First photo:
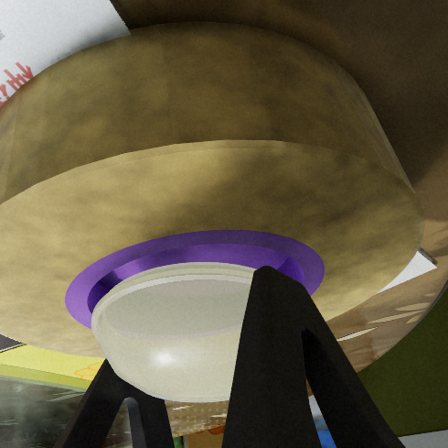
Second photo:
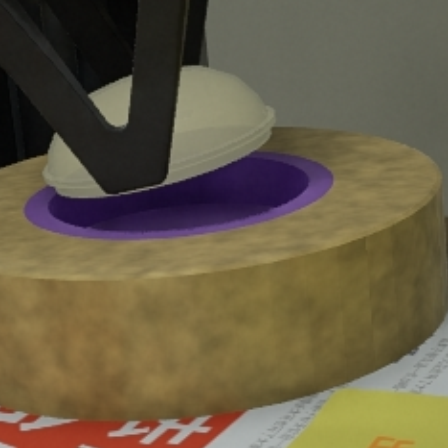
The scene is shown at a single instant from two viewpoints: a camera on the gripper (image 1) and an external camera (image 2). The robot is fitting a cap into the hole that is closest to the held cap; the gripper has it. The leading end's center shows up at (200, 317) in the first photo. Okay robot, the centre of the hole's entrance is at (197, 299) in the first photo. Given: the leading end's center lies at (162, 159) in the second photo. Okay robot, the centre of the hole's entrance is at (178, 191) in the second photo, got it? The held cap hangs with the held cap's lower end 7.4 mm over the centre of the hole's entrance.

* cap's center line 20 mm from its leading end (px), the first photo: (201, 390)
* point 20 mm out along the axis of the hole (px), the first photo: (206, 367)
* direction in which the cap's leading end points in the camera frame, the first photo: [-0.01, -0.80, 0.60]
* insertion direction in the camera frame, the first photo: [-0.12, -0.86, 0.50]
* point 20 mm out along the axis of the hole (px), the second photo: (169, 110)
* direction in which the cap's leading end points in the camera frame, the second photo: [0.25, 0.94, 0.24]
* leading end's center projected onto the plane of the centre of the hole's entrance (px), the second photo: (166, 188)
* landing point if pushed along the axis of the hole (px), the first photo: (196, 292)

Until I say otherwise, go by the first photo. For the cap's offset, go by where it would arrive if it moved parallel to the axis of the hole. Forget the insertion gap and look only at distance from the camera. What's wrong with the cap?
Too close to the camera.

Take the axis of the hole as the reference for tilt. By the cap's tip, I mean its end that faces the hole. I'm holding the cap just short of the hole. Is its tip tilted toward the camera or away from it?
Away from the camera.

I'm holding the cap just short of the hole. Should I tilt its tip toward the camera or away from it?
Toward the camera.

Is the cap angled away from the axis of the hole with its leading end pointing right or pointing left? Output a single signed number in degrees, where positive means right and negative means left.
+6
